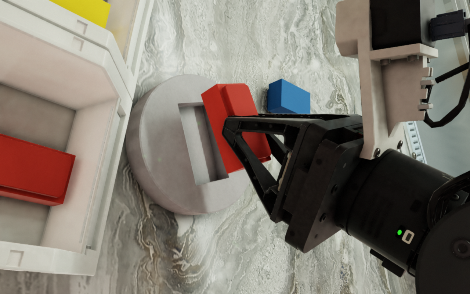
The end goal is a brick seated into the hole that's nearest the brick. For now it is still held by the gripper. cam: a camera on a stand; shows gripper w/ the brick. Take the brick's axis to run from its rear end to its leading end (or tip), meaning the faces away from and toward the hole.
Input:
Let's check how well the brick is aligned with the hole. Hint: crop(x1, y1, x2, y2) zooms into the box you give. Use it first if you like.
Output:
crop(140, 60, 310, 230)
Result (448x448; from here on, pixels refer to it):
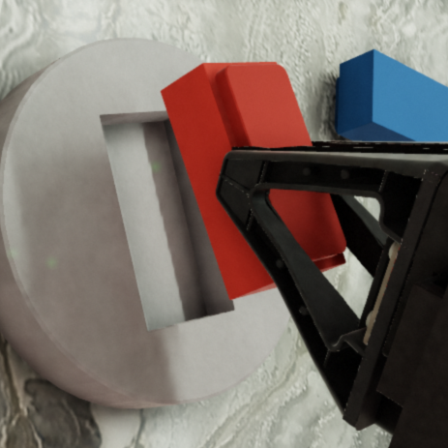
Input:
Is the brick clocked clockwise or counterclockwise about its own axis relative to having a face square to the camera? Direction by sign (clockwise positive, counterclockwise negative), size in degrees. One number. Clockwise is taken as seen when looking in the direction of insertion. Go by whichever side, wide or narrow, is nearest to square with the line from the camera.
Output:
12
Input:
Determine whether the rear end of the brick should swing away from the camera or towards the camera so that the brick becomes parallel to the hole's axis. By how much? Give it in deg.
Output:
Towards, 5°
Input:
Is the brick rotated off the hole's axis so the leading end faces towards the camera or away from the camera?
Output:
Towards
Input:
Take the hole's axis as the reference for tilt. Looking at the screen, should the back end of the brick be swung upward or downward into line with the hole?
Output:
downward
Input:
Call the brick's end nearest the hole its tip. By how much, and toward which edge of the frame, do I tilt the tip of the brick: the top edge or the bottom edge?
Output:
6° toward the top edge
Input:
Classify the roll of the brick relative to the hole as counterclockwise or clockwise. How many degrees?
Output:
Counterclockwise, 1°
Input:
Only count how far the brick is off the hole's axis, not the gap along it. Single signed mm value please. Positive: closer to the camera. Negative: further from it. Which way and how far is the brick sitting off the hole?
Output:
-1
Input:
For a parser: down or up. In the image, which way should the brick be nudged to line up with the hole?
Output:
down
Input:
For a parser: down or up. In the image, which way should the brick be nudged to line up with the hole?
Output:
down
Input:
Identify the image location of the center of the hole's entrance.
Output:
[169, 215]
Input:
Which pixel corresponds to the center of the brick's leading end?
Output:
[231, 188]
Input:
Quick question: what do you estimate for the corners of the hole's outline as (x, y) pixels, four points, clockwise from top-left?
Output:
[99, 114], [188, 109], [235, 310], [148, 332]
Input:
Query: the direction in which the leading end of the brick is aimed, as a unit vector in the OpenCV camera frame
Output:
[-0.68, 0.31, 0.67]
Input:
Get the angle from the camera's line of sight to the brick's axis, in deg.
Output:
48°
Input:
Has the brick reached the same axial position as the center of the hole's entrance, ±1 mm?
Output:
No
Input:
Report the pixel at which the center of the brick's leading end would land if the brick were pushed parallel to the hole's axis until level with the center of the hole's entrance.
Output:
[170, 209]
